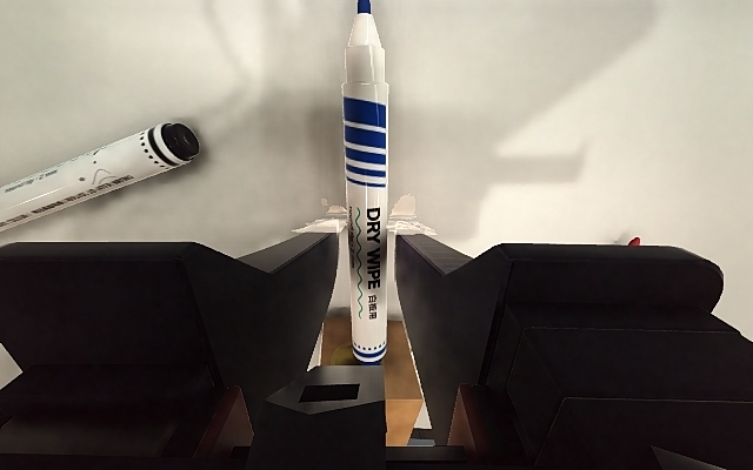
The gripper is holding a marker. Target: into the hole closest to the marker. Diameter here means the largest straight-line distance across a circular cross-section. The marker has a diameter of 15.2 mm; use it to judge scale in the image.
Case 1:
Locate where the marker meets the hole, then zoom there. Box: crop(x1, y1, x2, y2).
crop(290, 230, 470, 410)
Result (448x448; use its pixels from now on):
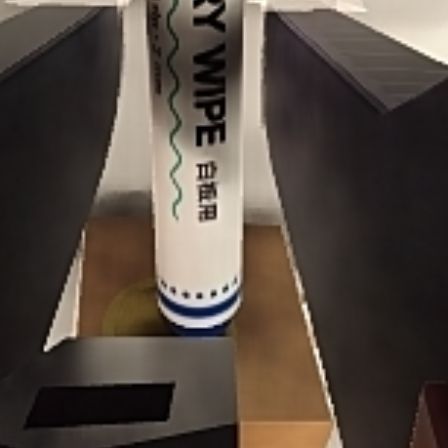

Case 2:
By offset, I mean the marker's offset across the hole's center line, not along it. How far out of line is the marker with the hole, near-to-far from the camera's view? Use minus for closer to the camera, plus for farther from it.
+1 mm

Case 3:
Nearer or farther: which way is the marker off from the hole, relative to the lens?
Farther

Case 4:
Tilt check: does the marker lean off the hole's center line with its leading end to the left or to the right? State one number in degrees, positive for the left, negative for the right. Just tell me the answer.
-10.6

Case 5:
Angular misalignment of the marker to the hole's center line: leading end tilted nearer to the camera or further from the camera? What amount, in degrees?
Nearer, 3.0 degrees

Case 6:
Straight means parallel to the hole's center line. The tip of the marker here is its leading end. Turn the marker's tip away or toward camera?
away

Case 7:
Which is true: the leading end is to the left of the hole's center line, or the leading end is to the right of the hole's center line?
Right
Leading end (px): (199, 315)
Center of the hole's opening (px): (170, 330)
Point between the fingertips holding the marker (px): (195, 4)
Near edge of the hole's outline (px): (158, 380)
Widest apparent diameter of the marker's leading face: 68 px
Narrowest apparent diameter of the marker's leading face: 52 px
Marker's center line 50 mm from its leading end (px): (195, 74)
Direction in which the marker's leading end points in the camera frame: [0.00, 0.93, 0.37]
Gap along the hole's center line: 4 mm
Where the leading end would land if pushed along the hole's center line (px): (195, 331)
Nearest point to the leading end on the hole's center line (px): (174, 313)
